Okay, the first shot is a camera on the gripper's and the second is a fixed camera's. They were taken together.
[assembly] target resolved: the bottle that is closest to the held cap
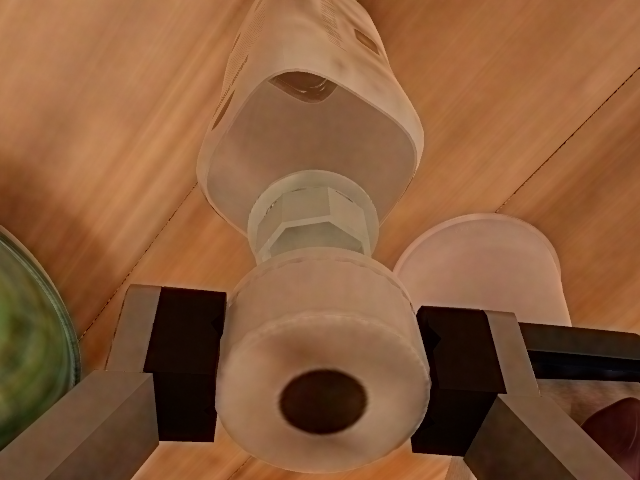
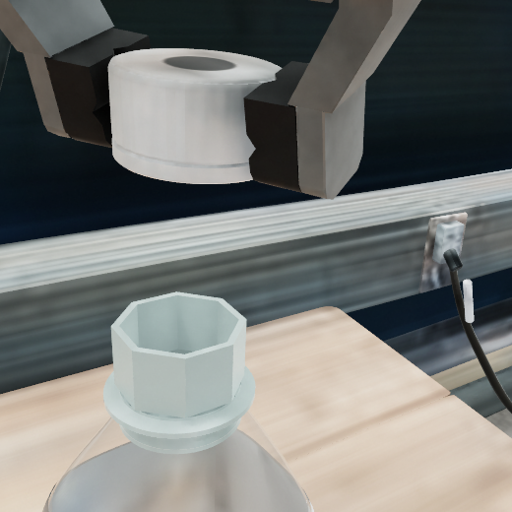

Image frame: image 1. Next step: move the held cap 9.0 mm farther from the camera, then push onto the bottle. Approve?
Yes. It's already straight, so go ahead.
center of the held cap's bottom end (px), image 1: (319,326)
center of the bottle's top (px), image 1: (315,267)
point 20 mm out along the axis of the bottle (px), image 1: (318,325)
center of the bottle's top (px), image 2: (181,322)
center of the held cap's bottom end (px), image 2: (200,156)
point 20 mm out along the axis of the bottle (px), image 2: (179,230)
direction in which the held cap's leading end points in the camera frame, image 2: [-0.10, 0.89, 0.45]
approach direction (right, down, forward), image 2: [-0.10, 0.89, 0.45]
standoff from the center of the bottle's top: 31.9 mm
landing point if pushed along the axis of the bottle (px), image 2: (199,302)
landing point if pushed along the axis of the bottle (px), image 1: (313,231)
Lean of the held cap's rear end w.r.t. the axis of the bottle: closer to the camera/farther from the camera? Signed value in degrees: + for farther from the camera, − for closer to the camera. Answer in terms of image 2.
0
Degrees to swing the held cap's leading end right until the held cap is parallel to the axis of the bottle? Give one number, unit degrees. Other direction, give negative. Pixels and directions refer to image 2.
0
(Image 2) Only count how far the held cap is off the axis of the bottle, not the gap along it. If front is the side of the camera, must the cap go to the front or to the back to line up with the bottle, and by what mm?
To the front, 8.1 mm.
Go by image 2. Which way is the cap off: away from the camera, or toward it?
away
